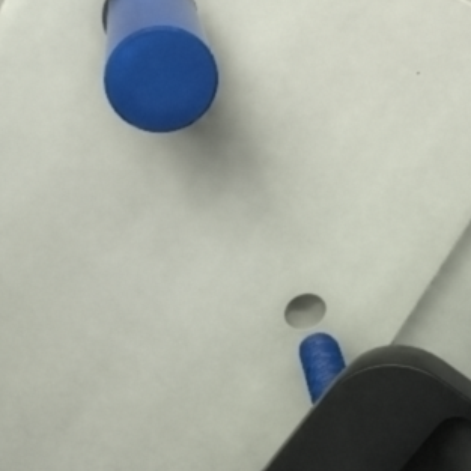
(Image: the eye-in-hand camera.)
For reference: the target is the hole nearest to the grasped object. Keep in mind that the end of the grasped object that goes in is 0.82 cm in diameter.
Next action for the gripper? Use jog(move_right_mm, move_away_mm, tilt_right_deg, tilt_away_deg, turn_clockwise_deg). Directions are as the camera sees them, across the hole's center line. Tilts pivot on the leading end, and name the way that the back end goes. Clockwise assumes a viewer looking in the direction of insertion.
jog(0.0, -0.5, 1, 1, 0)

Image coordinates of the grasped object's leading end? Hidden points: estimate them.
[318, 349]

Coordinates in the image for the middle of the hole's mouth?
[305, 312]

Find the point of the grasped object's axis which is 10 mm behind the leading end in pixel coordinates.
[329, 381]

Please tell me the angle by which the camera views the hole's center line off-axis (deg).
37

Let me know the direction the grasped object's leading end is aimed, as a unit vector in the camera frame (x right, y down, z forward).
[-0.18, -0.32, 0.93]

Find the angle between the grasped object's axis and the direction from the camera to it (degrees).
38

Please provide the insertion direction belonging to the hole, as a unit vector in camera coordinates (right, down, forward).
[-0.20, -0.34, 0.92]

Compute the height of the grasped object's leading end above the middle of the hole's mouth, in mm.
12.0

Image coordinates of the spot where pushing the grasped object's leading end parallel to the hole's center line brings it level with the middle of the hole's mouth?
[305, 314]
